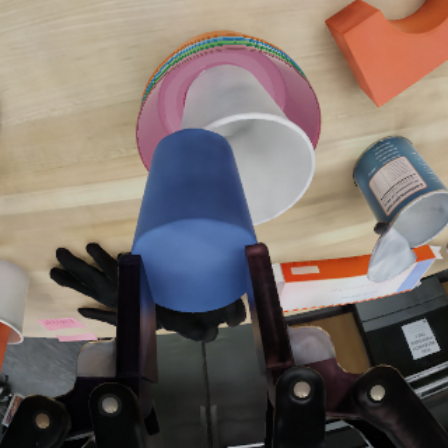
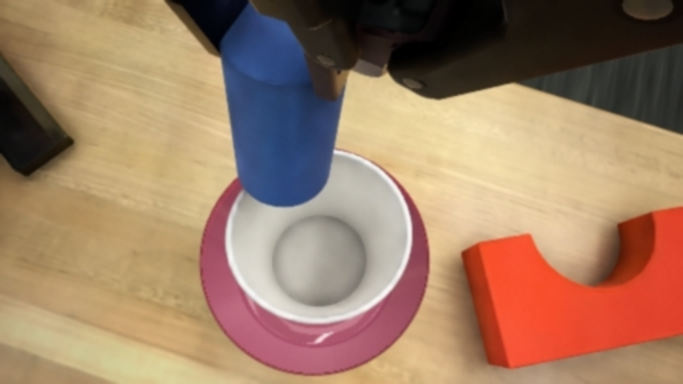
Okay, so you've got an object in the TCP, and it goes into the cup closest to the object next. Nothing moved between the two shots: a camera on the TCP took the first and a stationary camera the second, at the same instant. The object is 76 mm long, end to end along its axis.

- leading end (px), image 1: [193, 164]
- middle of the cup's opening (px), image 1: [243, 179]
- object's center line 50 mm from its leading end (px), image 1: [197, 223]
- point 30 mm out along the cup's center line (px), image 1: [252, 220]
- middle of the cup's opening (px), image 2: [319, 231]
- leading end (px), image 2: [284, 167]
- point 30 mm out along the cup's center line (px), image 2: [319, 215]
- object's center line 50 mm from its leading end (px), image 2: [288, 91]
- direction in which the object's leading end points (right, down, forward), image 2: [-0.13, 0.47, 0.87]
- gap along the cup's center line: 6.4 mm
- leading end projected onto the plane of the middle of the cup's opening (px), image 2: [285, 172]
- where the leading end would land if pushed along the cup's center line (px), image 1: [192, 156]
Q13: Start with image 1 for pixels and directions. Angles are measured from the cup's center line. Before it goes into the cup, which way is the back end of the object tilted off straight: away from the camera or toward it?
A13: The back end is tilted 13° toward the camera.
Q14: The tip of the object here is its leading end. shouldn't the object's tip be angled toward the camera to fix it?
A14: yes
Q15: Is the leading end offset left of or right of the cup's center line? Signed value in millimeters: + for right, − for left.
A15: -23.4
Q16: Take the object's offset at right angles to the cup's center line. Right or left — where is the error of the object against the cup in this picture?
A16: Left
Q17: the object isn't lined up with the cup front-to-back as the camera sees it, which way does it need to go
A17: back, away from the camera
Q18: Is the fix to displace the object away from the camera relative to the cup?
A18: Yes
